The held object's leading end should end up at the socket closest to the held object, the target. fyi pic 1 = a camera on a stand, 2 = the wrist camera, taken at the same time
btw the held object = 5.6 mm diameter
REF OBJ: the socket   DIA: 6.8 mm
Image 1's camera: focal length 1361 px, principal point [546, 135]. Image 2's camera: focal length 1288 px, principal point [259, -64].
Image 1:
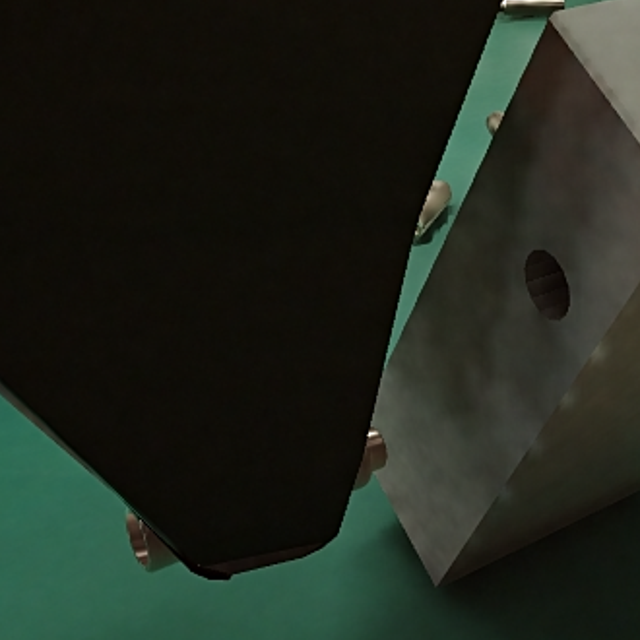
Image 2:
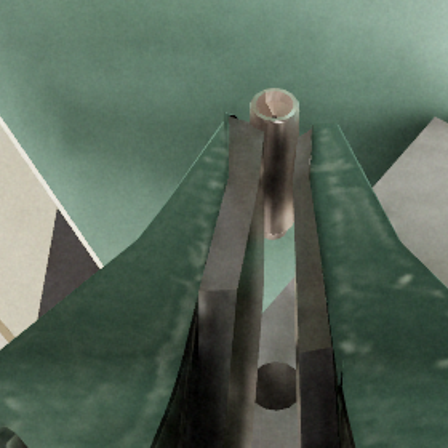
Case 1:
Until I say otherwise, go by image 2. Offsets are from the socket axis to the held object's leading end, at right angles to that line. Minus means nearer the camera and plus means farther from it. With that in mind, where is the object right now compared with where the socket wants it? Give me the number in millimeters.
+9.0 mm
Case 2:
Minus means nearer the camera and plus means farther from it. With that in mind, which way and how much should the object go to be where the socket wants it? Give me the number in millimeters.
-9.0 mm
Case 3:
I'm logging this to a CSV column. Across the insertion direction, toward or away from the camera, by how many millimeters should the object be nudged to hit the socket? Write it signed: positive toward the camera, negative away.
9.0
